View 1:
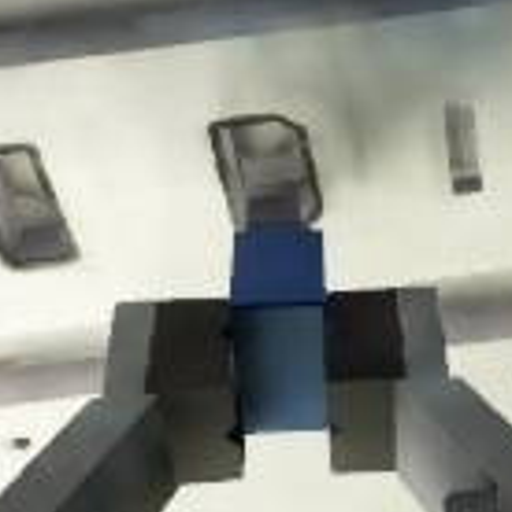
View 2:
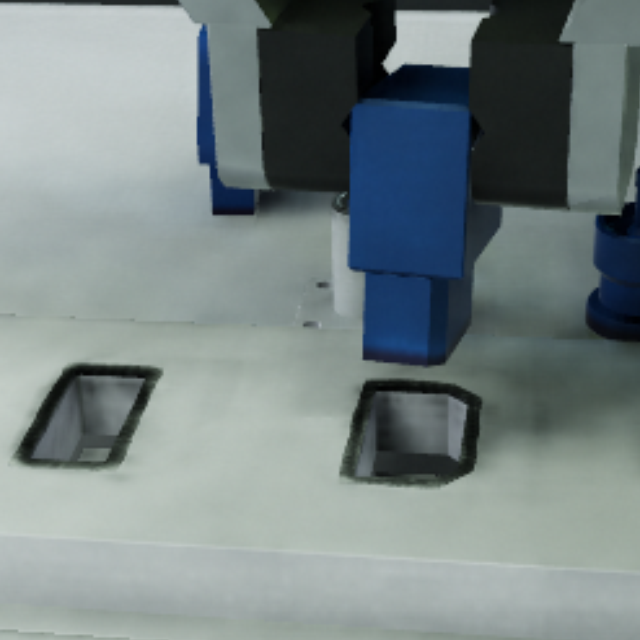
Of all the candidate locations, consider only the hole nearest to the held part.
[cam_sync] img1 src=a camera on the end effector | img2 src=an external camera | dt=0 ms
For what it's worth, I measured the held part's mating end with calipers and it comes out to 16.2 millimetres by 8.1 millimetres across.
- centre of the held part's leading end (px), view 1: (283, 269)
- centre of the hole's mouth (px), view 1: (268, 179)
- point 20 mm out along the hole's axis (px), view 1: (268, 270)
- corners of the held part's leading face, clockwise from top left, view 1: (250, 222), (310, 220), (313, 314), (257, 316)
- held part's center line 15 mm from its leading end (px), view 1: (282, 332)
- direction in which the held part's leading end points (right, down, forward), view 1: [-0.11, -0.54, 0.83]
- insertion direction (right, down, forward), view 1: [-0.10, -0.66, 0.74]
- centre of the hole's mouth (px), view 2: (414, 431)
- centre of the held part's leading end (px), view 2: (419, 339)
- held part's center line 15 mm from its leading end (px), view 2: (425, 197)
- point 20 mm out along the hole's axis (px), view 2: (414, 264)
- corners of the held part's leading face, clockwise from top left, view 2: (399, 312), (473, 320), (442, 368), (362, 360)
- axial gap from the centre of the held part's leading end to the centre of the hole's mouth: 14.1 mm
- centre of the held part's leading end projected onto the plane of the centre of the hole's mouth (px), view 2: (419, 457)
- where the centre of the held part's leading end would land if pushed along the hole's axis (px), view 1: (282, 206)
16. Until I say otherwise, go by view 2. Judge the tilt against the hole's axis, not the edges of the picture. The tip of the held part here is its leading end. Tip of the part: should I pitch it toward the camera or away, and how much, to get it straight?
Away, 8.3°
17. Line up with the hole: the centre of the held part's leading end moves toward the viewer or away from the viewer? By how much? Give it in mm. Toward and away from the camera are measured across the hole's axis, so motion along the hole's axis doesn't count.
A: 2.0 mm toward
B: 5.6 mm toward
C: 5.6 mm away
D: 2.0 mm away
C
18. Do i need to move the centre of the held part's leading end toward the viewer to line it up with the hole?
no
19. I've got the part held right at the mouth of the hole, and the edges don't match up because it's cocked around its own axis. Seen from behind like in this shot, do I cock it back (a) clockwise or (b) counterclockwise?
b
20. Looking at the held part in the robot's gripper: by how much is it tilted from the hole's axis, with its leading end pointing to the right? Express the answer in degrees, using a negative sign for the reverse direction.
-1.9
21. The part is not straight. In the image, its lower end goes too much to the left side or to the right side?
left
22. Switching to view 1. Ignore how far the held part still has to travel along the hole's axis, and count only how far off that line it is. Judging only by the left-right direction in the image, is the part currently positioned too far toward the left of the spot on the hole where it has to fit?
No
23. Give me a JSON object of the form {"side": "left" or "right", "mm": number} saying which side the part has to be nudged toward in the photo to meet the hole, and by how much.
{"side": "left", "mm": 2.0}
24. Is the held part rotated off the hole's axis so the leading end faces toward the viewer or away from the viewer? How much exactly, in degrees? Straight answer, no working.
8.5° away
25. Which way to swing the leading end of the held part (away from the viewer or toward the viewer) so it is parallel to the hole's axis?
toward
